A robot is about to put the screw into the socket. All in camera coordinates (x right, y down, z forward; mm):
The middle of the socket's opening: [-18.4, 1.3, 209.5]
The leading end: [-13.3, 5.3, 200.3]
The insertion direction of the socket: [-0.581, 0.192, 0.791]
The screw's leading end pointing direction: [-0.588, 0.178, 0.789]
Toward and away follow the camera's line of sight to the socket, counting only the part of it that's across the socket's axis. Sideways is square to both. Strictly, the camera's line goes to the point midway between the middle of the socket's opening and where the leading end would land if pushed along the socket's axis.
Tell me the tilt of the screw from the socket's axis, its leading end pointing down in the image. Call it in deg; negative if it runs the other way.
-0.9

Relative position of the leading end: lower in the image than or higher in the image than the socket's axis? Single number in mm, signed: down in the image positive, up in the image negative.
+5

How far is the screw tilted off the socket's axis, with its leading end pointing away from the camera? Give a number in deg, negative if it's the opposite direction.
-0.2

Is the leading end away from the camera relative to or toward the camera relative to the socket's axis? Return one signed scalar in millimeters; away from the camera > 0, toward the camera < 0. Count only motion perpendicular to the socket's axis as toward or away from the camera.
-3
